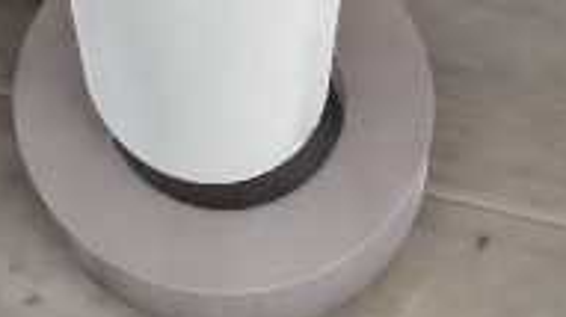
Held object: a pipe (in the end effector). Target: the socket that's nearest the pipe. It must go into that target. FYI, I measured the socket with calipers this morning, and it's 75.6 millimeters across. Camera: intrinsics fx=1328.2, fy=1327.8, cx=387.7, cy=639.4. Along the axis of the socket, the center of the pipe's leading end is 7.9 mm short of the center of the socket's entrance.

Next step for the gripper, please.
Tilt the pipe's upper end 3° left and 3° away from the camera, pivoting on its lower end. Move the pipe 4.0 mm right and 5.2 mm towards the camera. Then guide it straight in.
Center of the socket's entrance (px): [225, 97]
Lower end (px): [208, 68]
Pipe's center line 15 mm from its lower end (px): [207, 39]
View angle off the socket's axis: 32°
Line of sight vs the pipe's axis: 30°
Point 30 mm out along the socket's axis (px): [218, 37]
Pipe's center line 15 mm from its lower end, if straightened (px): [204, 37]
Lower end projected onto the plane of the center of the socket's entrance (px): [210, 83]
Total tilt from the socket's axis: 5°
